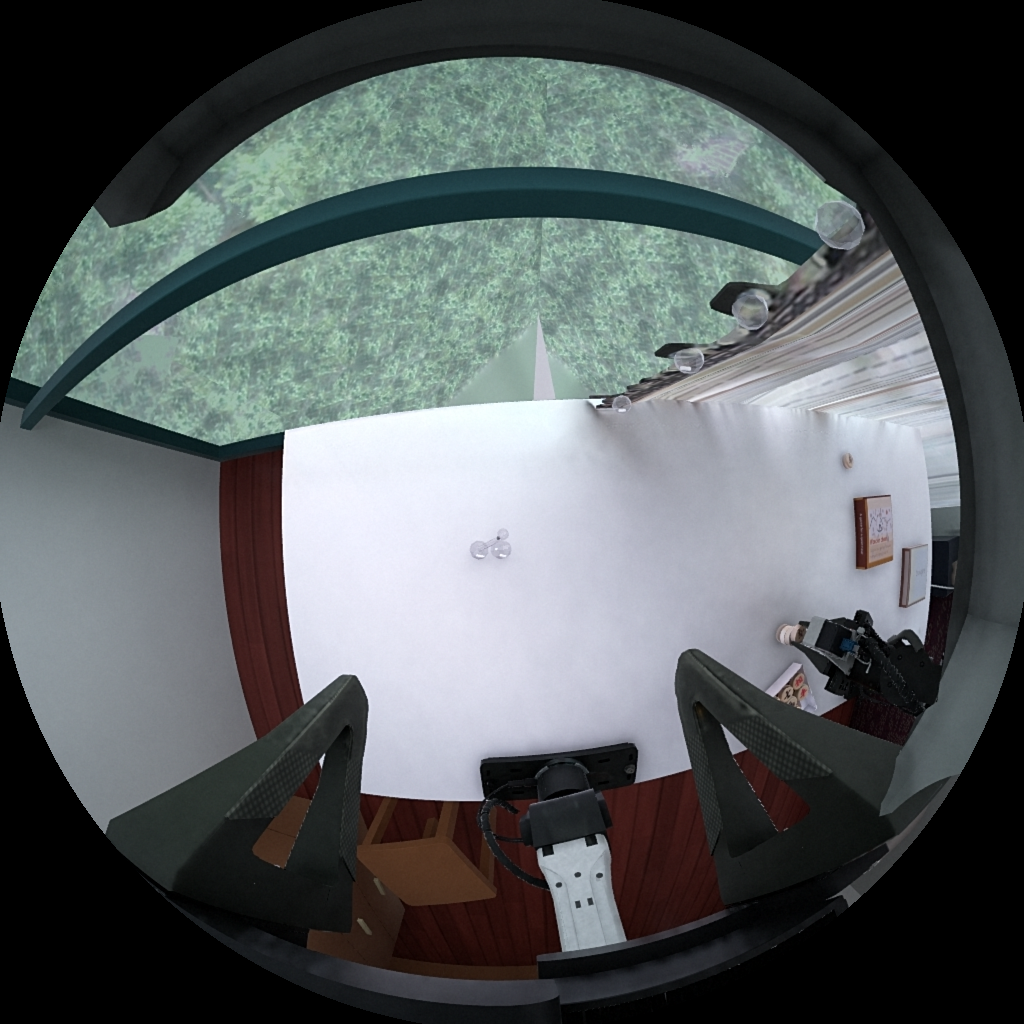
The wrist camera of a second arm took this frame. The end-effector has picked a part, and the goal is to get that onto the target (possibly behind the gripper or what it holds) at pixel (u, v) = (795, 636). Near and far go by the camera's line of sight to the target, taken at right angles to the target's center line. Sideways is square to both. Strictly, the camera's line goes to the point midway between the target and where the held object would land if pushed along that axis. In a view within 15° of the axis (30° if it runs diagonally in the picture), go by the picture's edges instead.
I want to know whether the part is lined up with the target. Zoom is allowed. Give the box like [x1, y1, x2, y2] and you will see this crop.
[730, 590, 830, 690]
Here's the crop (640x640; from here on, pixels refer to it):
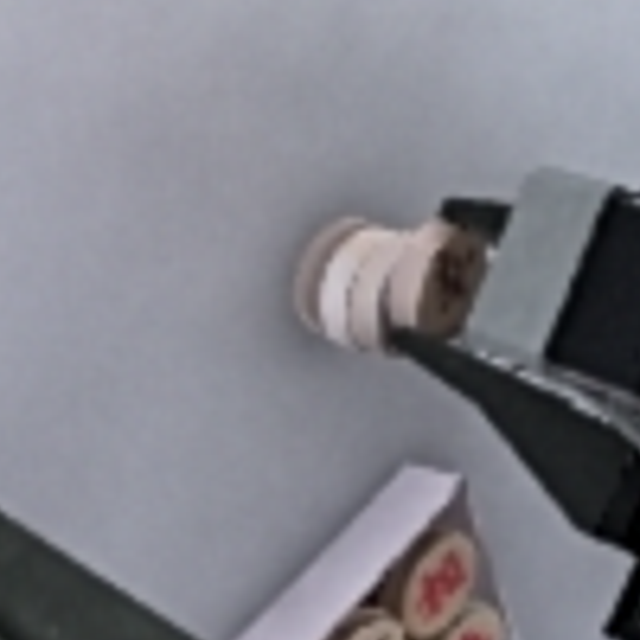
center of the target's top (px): (416, 300)
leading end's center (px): (423, 276)
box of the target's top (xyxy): [375, 242, 454, 357]
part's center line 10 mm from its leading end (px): (454, 288)
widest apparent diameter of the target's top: 121 px
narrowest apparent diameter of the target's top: 70 px
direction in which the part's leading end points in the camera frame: [-0.04, 0.03, 1.00]
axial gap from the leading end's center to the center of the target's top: 2 mm
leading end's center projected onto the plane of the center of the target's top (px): (418, 275)
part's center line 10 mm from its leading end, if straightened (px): (454, 287)
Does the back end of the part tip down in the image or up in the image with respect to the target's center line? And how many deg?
down, 0.8°
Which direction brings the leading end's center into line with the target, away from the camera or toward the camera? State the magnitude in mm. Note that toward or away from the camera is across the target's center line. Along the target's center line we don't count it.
Can't tell exactly from this view: somewhere between 6 mm toward and 4 mm away. I'd look again from closer, or from another side.
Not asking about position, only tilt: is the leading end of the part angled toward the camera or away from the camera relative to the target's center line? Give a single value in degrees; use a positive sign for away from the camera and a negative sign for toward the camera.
-2.3
